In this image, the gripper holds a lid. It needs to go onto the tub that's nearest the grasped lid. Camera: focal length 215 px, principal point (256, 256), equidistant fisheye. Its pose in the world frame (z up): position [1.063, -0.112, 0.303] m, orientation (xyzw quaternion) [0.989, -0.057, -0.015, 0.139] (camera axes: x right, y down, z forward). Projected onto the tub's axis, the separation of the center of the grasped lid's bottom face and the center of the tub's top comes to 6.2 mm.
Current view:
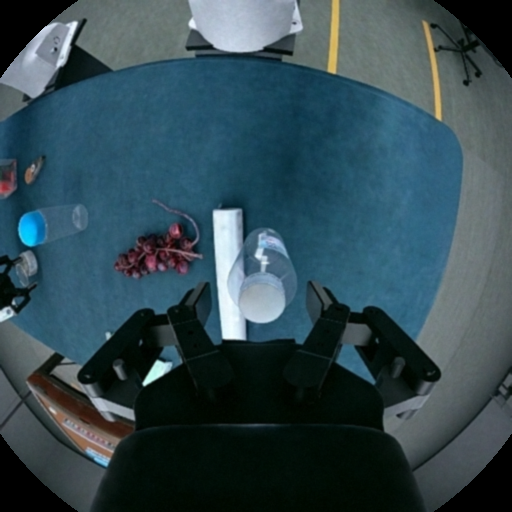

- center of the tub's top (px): (23, 265)
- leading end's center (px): (25, 273)
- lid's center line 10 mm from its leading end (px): (22, 275)
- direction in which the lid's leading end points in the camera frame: [0.03, -0.38, 0.92]
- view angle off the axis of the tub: 65 degrees
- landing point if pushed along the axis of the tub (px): (27, 272)
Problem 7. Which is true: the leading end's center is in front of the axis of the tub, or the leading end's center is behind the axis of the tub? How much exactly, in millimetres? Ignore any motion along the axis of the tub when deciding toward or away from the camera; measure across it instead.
Hard to tell from this view: somewhere between 33.0 mm in front and 5.0 mm in front. A closer look or another angle would help.
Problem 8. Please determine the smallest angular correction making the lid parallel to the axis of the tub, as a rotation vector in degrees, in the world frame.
[-6, 2, 0]
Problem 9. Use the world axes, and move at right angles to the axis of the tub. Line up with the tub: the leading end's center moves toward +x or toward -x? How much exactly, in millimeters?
Unclear from this view: somewhere between 20.0 mm -x and 9.0 mm +x. I'd look again from closer, or from another side.
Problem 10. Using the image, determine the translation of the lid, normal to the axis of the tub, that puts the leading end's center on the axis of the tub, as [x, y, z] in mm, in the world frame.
[-12.6, 18.9, 0.0]
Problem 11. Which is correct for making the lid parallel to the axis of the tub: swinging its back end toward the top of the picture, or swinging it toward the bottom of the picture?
up
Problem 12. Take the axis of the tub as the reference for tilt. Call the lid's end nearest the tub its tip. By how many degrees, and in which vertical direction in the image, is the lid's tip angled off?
6° up
